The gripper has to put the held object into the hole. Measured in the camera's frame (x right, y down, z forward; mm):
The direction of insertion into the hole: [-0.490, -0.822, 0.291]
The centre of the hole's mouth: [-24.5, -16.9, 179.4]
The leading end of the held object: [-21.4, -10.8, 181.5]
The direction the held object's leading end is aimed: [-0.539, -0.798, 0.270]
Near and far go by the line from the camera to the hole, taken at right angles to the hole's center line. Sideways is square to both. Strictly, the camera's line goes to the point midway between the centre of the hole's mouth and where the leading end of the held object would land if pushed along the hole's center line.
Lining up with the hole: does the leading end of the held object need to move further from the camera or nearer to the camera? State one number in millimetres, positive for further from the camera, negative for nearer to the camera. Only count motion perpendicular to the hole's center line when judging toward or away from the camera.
-4
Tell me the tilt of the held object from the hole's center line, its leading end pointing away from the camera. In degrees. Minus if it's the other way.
-1
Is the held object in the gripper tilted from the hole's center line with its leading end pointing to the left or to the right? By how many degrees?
left, 3 deg
